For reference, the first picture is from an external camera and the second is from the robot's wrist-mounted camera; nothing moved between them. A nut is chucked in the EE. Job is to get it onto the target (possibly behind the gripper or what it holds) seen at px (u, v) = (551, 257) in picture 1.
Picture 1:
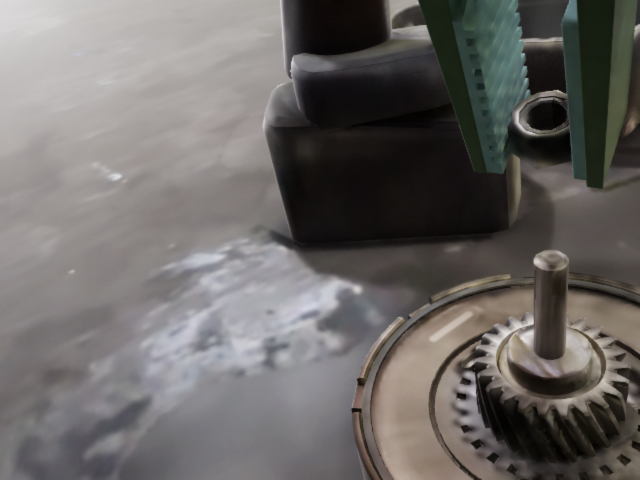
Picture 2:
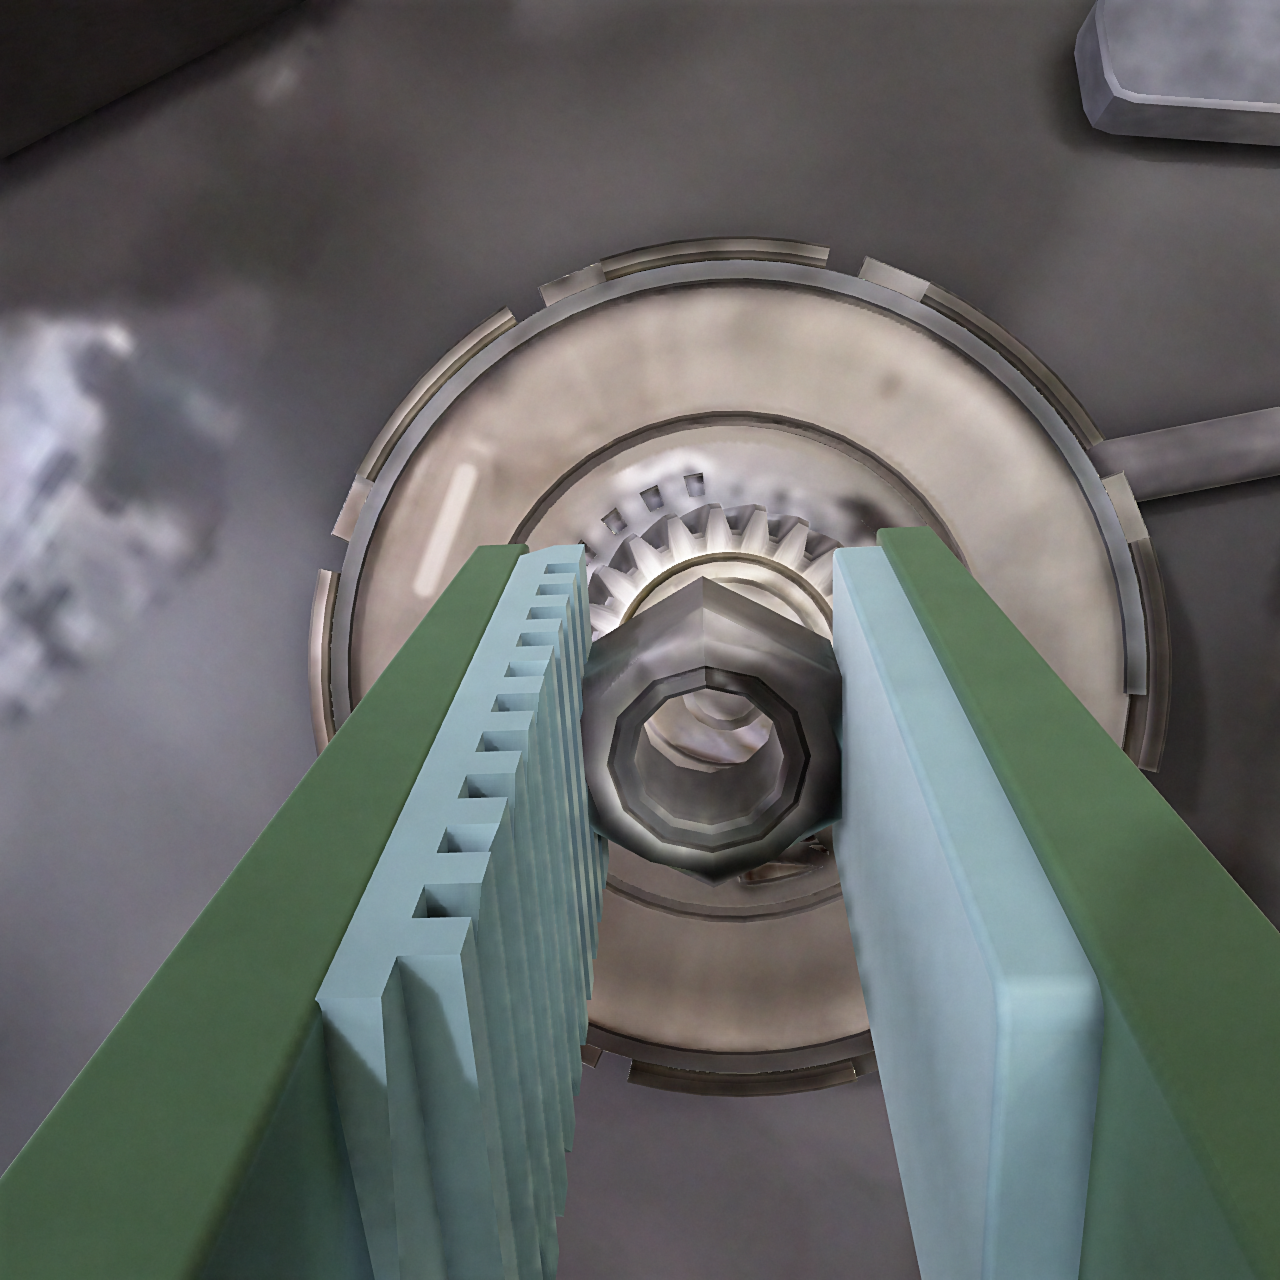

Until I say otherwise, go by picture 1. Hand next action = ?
Swing the nut's tail end 4 degrees to the right and 18 degrees further from the camera, pivoting on its leading end. Shift the nut 1.1 mm to the right. Then push it straight on.
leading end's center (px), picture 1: (548, 139)
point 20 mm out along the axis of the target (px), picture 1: (552, 194)
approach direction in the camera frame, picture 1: [0.18, 0.81, 0.56]
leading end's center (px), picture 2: (707, 711)
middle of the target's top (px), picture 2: (726, 686)
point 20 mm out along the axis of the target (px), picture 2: (725, 697)
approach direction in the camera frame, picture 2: [0.08, -0.01, 1.00]
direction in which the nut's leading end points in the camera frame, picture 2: [0.05, -0.32, 0.95]
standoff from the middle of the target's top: 35.5 mm
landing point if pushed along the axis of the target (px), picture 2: (714, 686)
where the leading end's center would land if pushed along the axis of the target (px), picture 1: (546, 256)
